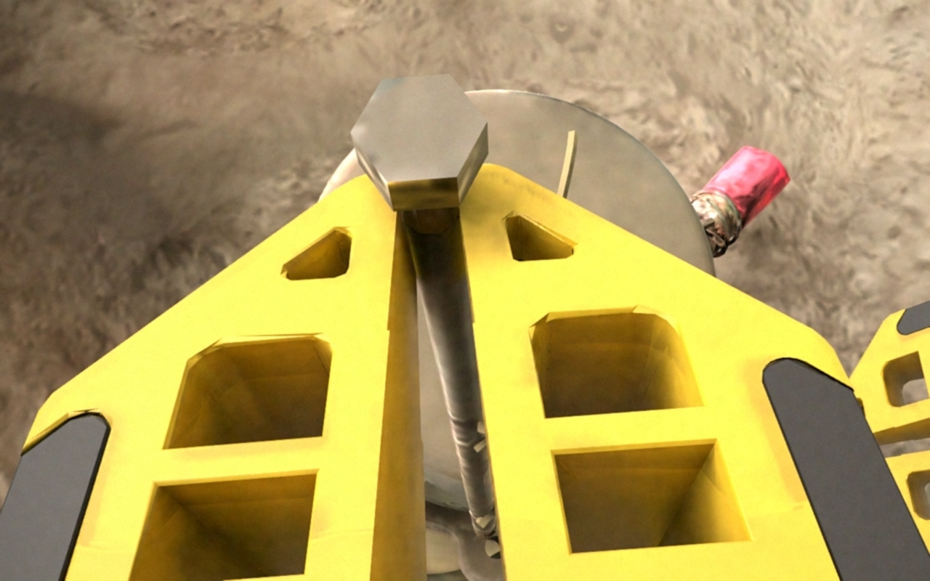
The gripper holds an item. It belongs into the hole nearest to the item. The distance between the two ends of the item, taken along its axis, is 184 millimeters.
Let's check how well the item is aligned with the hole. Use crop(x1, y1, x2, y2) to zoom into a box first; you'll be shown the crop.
crop(390, 431, 540, 581)
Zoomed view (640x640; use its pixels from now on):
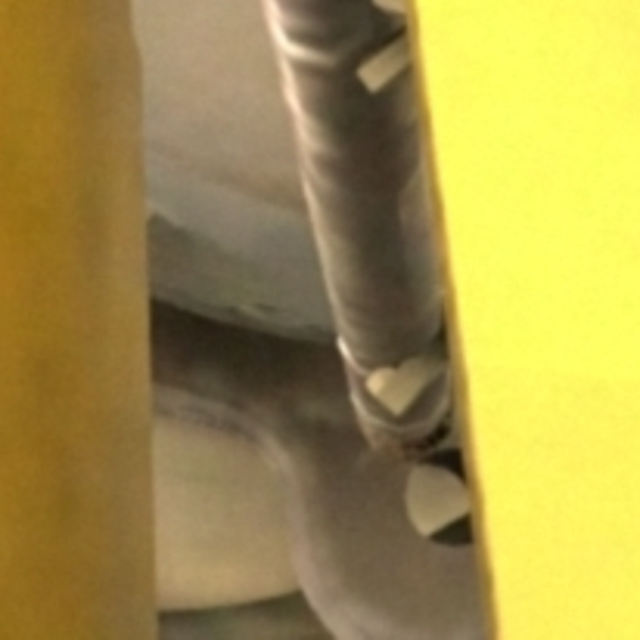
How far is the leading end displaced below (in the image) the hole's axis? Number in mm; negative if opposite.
-2
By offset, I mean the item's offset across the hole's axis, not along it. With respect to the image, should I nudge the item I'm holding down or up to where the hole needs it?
down
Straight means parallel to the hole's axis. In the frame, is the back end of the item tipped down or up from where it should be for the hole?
up
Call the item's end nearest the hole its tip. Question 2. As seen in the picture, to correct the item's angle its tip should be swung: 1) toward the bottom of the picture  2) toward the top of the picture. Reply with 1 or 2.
2
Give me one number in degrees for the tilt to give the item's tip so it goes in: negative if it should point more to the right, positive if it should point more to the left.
+11°
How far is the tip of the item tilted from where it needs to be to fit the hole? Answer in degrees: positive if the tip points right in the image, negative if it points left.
+11°
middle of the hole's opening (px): [453, 497]
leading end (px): [406, 415]
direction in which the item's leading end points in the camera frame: [0.05, 0.38, 0.92]
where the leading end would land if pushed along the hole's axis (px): [344, 459]
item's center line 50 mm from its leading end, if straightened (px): [577, 293]
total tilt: 11°
